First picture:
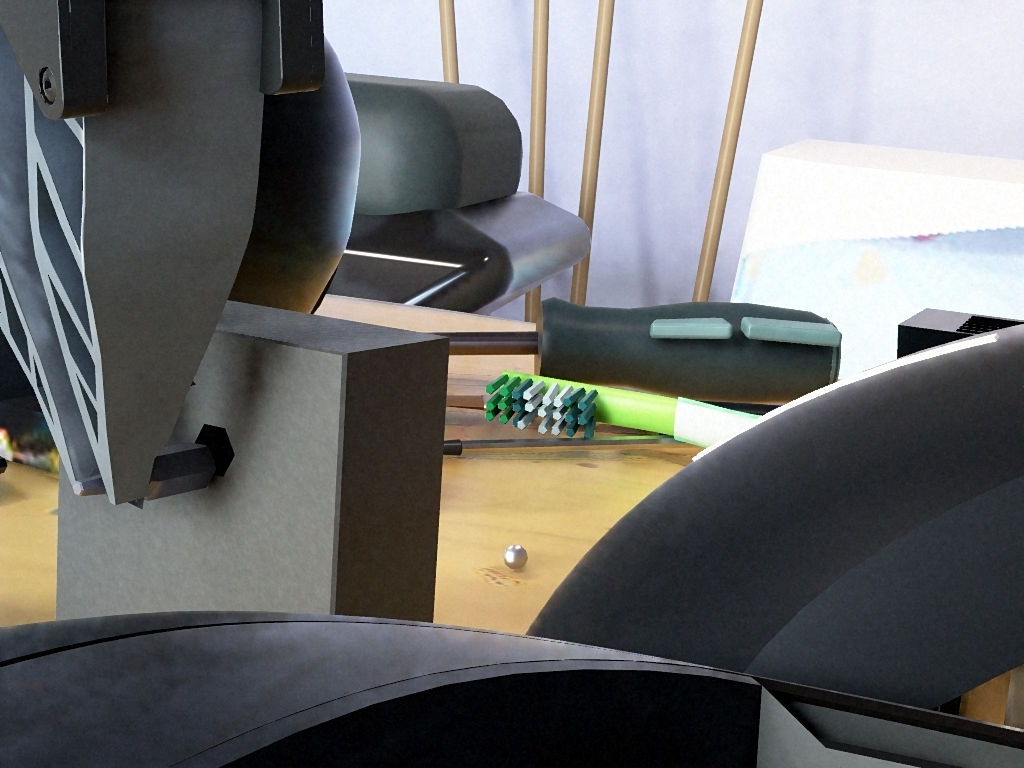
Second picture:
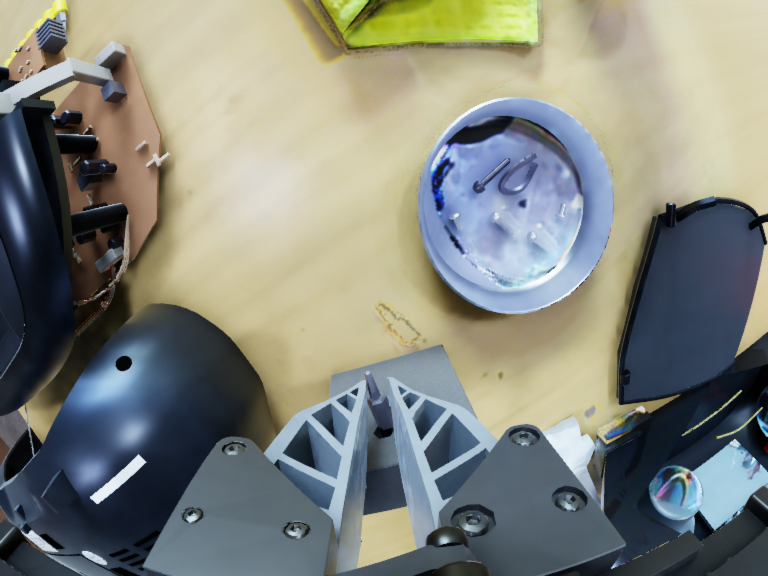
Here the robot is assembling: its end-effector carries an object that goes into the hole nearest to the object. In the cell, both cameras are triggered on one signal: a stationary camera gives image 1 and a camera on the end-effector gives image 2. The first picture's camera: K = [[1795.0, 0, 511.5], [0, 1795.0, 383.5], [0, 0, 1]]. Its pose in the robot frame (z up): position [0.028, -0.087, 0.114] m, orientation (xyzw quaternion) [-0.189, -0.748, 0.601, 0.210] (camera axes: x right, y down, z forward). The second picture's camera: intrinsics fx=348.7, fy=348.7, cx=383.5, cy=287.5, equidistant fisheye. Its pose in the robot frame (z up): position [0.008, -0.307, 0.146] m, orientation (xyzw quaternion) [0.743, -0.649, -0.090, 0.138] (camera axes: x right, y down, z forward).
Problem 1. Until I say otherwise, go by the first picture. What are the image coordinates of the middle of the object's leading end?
[201, 464]

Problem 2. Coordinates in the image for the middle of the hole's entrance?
[213, 450]

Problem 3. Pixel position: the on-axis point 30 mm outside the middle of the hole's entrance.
[58, 482]

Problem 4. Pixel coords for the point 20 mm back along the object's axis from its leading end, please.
[103, 484]

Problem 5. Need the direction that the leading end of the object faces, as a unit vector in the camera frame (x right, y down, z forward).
[0.52, -0.10, 0.85]

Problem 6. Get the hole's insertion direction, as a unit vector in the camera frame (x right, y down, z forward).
[0.55, -0.11, 0.83]

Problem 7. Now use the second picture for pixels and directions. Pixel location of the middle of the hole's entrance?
[384, 430]

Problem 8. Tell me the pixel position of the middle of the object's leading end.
[387, 424]

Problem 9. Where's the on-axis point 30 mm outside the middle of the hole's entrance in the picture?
[358, 364]

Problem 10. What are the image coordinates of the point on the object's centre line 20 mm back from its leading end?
[370, 383]

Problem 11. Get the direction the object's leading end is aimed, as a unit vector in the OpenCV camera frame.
[0.30, 0.89, 0.33]

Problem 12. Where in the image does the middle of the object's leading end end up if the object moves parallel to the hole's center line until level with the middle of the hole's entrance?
[388, 425]

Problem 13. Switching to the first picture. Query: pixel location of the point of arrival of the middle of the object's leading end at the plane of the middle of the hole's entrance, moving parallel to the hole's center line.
[204, 463]

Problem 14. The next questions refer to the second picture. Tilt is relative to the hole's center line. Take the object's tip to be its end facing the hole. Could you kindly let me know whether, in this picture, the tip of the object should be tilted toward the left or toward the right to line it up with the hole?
The tip should be tilted toward the left.

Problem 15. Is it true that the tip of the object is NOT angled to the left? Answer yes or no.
yes

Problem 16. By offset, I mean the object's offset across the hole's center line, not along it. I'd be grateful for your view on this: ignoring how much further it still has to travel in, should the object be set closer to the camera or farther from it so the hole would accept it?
closer

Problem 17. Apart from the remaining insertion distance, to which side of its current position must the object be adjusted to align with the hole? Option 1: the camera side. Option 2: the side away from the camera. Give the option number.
1
